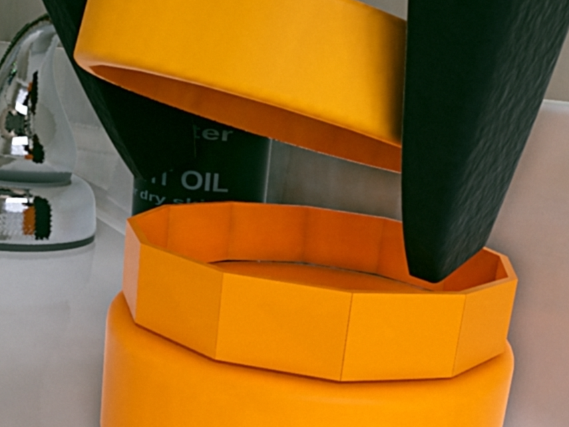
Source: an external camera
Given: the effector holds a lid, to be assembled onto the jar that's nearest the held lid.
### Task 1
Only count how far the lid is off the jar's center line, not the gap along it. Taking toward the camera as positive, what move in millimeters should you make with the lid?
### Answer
9.7 mm
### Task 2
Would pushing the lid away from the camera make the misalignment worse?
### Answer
Yes
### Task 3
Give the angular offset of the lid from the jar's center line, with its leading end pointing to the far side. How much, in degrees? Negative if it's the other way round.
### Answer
-8
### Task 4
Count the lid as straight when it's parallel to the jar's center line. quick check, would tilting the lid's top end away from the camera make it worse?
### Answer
yes
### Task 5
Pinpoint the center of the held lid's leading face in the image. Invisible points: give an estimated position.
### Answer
(281, 128)
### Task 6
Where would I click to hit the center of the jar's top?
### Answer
(324, 237)
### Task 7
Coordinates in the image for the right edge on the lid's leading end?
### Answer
(474, 185)
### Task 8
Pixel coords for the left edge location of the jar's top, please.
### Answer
(131, 214)
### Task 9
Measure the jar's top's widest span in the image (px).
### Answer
395 px
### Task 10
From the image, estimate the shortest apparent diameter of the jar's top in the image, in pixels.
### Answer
79 px
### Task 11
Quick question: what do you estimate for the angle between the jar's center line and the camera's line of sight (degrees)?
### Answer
79°
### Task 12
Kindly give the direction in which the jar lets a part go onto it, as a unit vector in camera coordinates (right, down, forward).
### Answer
[-0.13, 0.97, 0.22]
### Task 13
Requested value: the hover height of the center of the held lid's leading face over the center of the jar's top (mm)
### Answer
17.1 mm
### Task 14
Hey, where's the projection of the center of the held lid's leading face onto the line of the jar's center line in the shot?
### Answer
(337, 139)
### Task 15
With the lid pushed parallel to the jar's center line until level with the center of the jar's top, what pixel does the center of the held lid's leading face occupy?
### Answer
(271, 221)
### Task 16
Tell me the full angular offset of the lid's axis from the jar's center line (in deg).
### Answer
12°
